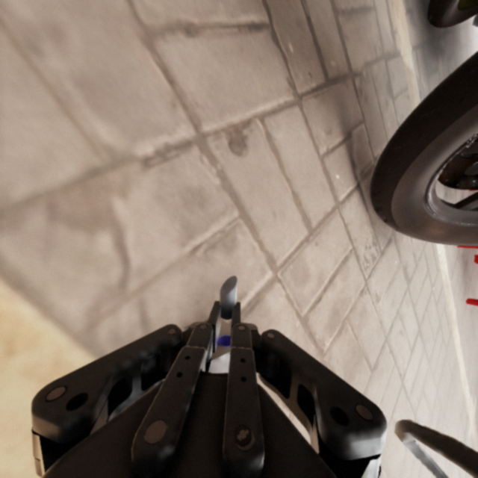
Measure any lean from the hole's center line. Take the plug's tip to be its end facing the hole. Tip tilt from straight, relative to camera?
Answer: 10° away from the camera.
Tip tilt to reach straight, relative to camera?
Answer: 10° toward the camera.
